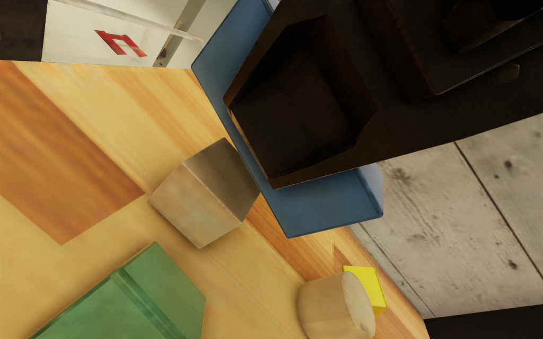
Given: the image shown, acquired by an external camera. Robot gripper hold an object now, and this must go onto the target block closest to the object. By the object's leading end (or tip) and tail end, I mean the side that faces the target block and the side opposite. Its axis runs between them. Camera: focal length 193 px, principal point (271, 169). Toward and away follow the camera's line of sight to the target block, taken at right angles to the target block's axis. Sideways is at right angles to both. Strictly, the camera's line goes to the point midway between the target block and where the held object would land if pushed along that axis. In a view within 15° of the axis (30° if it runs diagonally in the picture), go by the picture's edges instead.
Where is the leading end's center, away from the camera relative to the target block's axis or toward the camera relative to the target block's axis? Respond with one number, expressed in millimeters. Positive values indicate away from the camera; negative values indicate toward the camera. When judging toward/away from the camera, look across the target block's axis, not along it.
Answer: 1.2
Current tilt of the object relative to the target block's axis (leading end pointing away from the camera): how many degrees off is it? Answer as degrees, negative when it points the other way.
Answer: 6
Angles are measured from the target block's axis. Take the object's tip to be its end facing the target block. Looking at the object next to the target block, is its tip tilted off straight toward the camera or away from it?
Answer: Its tip is tilted off away from the camera.
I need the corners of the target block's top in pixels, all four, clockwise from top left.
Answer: (180, 161), (224, 135), (267, 183), (243, 225)
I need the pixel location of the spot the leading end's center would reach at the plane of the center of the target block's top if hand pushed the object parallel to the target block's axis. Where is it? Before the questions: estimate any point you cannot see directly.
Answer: (232, 171)
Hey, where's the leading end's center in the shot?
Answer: (262, 145)
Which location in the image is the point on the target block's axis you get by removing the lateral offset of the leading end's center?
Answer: (263, 149)
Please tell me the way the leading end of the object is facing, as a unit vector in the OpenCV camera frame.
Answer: [-0.73, 0.39, 0.56]
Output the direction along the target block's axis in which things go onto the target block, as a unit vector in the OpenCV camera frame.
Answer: [-0.71, 0.51, 0.48]
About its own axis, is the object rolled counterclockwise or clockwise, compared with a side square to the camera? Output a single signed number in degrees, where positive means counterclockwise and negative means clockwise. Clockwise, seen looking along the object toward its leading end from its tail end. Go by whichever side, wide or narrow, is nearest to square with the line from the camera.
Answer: -7
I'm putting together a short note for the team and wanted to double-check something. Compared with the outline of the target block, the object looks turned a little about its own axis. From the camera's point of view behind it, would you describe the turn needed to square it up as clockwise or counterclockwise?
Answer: Counterclockwise
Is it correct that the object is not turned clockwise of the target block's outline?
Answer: No
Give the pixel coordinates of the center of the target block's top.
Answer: (232, 174)
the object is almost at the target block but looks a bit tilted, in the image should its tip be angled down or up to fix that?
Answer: its tip should be angled down.
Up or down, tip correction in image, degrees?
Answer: Down 6°
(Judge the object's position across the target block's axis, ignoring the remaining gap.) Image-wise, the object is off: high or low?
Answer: High
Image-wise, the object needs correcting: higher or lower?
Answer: Lower
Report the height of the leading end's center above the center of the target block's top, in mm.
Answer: 18.0 mm
